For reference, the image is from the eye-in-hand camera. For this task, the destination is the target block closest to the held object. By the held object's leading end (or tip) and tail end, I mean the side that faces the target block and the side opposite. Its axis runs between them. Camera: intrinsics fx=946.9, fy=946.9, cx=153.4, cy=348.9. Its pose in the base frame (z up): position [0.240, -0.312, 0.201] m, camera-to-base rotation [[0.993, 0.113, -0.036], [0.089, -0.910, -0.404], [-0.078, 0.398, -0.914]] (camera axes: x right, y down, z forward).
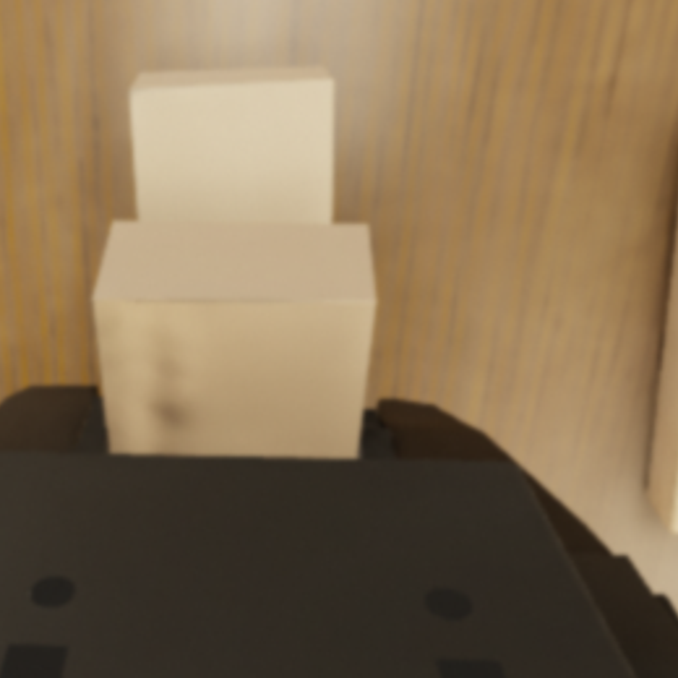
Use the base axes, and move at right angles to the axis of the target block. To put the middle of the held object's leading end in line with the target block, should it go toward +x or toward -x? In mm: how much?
-x, 0.5 mm
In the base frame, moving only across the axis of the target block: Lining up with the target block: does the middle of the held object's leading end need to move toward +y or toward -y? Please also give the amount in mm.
+y, 7.8 mm
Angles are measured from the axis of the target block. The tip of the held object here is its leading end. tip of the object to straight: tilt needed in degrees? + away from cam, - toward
+15°
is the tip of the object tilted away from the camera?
no
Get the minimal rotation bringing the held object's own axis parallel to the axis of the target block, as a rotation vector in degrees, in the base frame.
[-15, -2, 0]
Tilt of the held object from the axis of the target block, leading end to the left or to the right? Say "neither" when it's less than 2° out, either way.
neither
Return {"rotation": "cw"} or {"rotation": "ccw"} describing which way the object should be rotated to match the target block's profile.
{"rotation": "ccw"}
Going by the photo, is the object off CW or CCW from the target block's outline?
It's off 2° CW.
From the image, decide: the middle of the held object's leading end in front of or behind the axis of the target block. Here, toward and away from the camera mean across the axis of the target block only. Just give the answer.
Behind
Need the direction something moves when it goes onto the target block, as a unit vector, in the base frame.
[0.00, 0.00, -1.00]
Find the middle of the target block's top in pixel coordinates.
[235, 282]
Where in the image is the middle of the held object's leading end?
[232, 422]
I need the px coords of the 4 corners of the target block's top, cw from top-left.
[126, 86], [337, 76], [330, 451], [151, 453]
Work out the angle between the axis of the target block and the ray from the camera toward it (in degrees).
19°
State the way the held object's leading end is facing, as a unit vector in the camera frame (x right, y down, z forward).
[0.07, -0.63, 0.77]
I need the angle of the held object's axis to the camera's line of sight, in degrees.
43°
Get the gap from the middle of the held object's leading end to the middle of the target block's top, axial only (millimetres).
32.2 mm
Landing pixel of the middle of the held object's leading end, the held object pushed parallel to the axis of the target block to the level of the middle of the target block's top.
[232, 328]
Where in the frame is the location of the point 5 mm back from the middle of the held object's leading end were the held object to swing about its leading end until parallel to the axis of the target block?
[232, 441]
